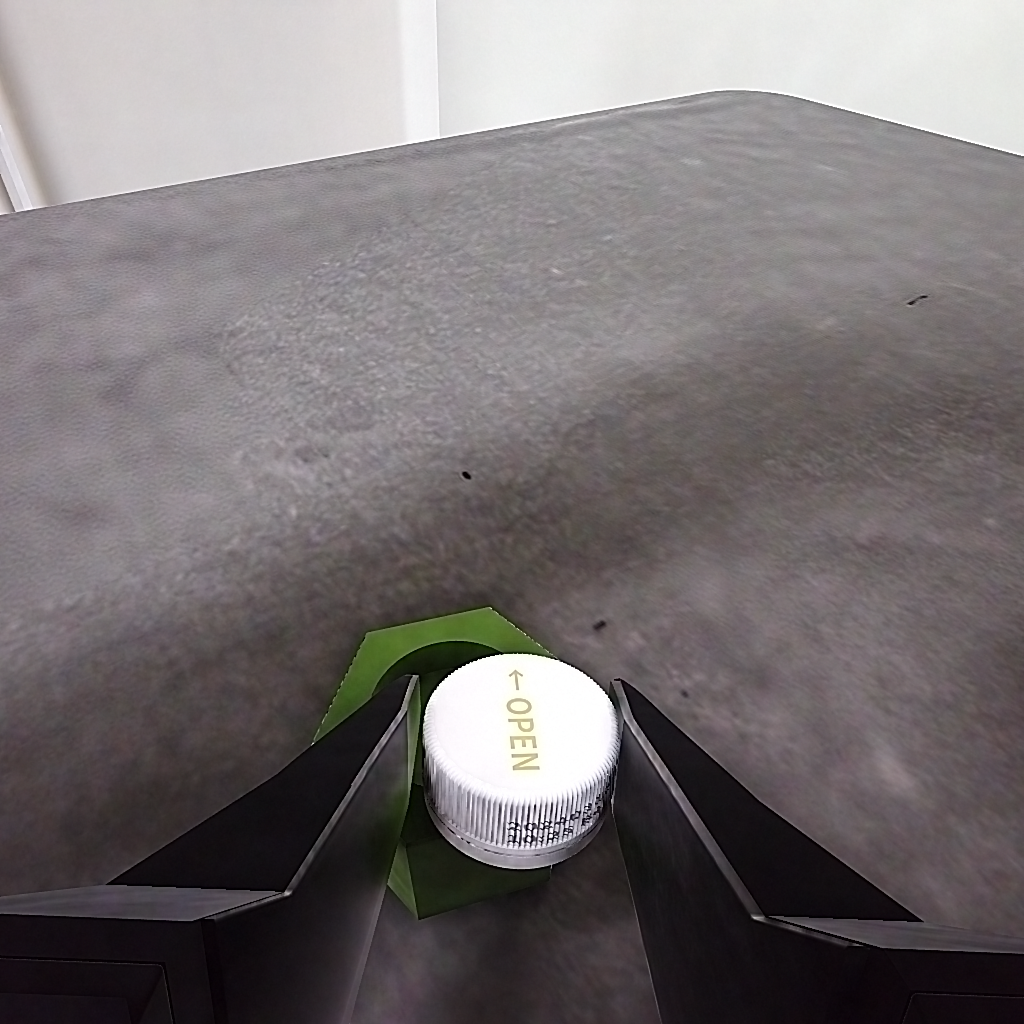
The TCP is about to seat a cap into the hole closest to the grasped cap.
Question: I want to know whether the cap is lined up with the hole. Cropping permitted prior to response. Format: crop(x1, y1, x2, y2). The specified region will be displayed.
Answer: crop(270, 460, 790, 980)
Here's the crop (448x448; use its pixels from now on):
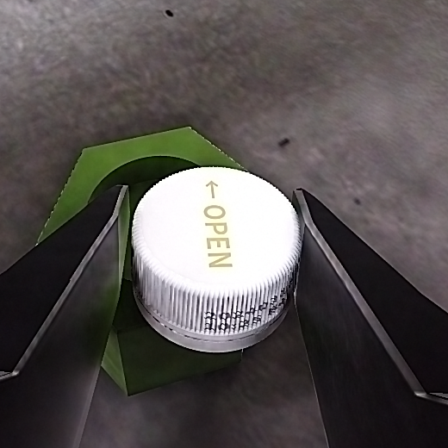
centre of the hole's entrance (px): (157,214)
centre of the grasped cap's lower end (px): (212,278)
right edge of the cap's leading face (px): (291,279)
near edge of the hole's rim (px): (156,284)
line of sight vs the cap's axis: 39°
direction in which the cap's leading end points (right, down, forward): [-0.06, 0.86, 0.51]
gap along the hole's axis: 5.7 mm
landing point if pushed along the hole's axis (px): (211,293)

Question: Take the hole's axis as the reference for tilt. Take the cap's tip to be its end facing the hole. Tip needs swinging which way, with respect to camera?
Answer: Away from the camera.

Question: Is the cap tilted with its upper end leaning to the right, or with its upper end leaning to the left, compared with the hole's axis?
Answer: right

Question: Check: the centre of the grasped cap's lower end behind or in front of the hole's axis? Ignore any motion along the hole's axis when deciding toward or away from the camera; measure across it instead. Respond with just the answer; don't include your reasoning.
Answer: in front

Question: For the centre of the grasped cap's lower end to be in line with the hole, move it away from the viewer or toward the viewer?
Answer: away
